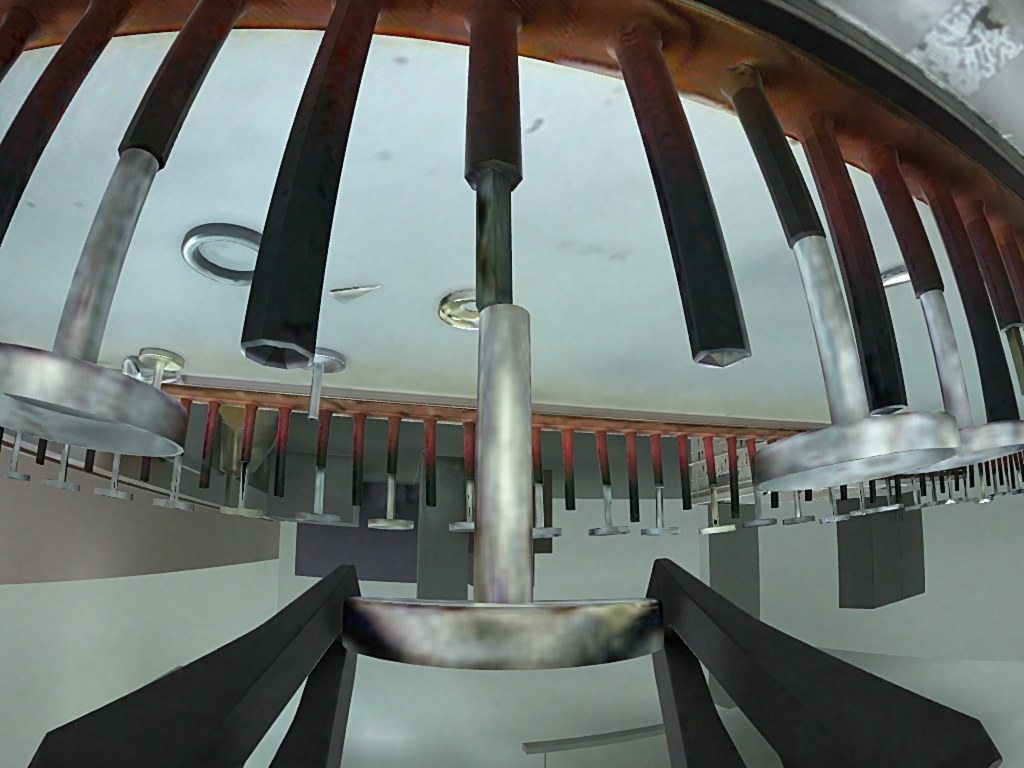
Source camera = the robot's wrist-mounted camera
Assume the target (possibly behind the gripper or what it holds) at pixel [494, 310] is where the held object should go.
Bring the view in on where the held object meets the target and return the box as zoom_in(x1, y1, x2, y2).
zoom_in(400, 260, 570, 430)
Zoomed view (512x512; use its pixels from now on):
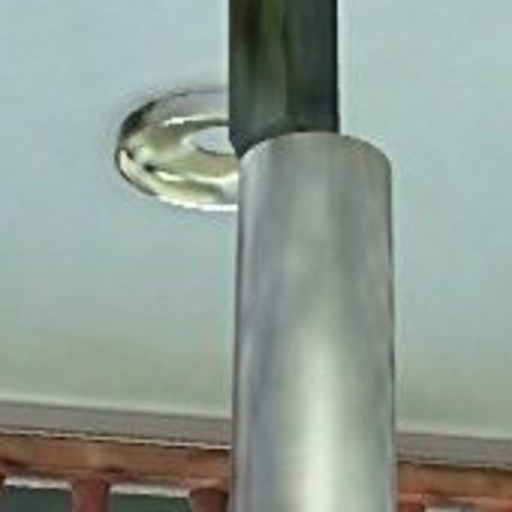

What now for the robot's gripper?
Tilt the held object's back end 5° farther from the camera, pivoting on its leading end. Move the held object 2.6 mm left and 1.6 mm closer to the camera. Then push it straight on.
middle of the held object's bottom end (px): (315, 171)
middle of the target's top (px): (283, 152)
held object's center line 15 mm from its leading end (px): (313, 341)
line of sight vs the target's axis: 65°
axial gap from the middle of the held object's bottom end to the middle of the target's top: 0.9 mm
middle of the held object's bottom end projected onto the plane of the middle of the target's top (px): (315, 161)
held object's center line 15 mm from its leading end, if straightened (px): (312, 346)
